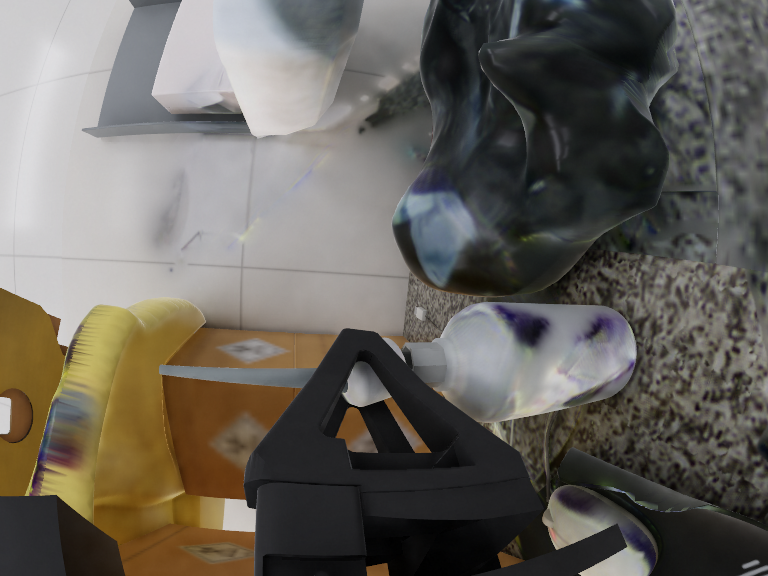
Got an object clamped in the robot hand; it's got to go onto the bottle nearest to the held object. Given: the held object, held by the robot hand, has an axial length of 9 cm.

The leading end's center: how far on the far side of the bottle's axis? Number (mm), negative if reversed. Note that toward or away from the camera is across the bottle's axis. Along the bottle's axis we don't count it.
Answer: -0.2

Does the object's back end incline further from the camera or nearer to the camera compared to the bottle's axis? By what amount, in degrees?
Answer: nearer, 17°

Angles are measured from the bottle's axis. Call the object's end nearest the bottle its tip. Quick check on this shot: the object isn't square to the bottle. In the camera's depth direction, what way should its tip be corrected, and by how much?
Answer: Toward the camera, 17°

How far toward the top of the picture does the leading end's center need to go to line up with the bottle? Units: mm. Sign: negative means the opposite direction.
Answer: 0.1
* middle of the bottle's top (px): (405, 365)
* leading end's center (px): (389, 366)
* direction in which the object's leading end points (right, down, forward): [0.82, -0.11, 0.57]
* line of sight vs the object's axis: 57°
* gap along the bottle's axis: 7.4 mm
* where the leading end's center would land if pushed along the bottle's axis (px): (405, 366)
